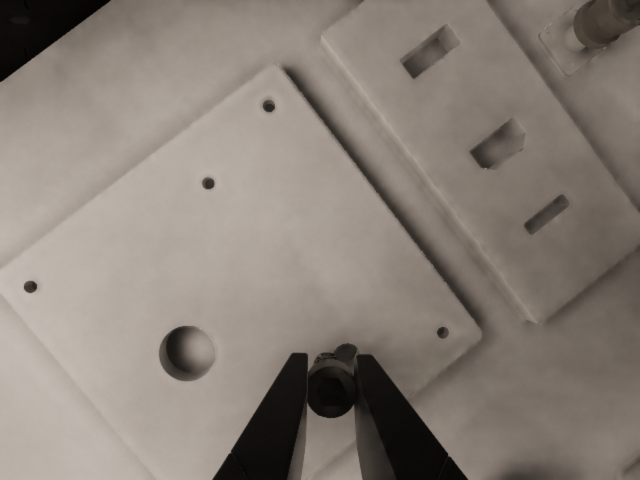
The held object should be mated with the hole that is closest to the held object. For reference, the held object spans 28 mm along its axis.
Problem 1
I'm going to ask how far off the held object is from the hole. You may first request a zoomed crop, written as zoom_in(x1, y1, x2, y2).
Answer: zoom_in(250, 310, 380, 440)
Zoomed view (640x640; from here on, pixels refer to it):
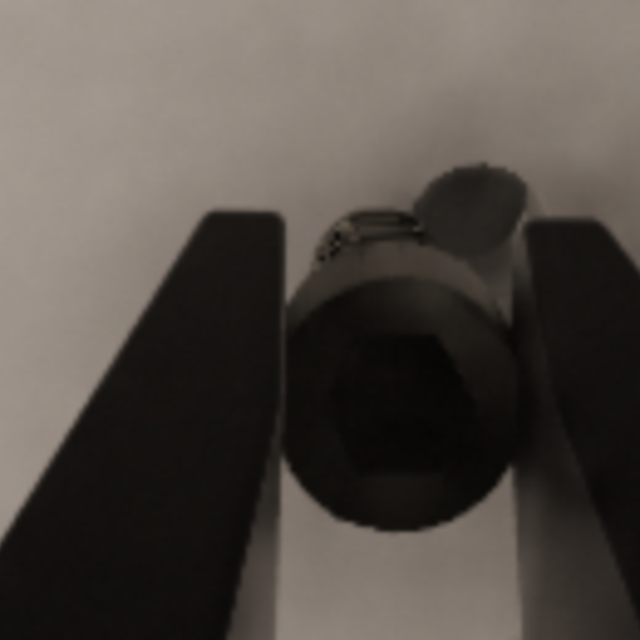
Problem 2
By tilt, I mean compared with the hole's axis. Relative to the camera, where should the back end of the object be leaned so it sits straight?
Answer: Away from the camera
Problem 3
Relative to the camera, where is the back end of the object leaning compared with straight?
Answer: Toward the camera
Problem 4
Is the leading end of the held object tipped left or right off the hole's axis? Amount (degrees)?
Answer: 0 degrees
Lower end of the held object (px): [375, 270]
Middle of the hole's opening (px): [478, 234]
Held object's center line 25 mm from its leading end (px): [396, 385]
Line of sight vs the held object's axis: 13 degrees
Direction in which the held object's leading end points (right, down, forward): [-0.03, 0.05, 1.00]
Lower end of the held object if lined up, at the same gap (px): [484, 248]
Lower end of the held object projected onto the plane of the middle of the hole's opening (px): [372, 256]
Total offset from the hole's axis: 0.0070 m
